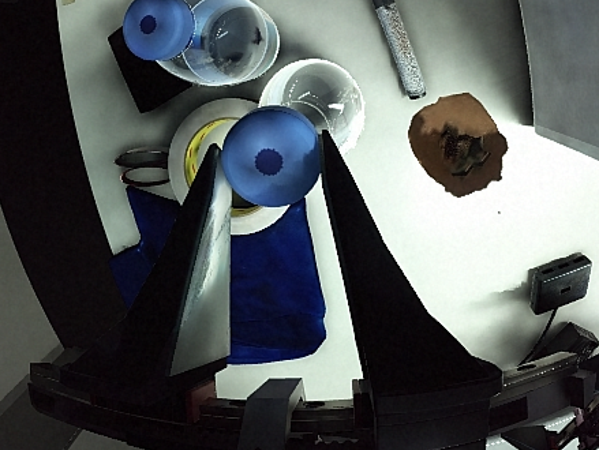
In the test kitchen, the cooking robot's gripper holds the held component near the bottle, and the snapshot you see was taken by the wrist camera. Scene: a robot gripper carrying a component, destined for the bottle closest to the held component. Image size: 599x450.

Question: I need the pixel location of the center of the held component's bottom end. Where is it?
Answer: [274, 151]

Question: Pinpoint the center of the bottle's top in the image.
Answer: [299, 130]

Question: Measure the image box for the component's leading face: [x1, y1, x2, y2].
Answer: [229, 104, 322, 194]

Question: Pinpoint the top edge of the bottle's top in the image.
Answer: [300, 92]

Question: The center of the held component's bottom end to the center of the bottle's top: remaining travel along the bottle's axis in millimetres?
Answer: Hard to tell from nearly end-on: about 33 to 49 mm. A side view would settle it.

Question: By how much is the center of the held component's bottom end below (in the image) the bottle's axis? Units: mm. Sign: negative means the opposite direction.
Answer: 0.4
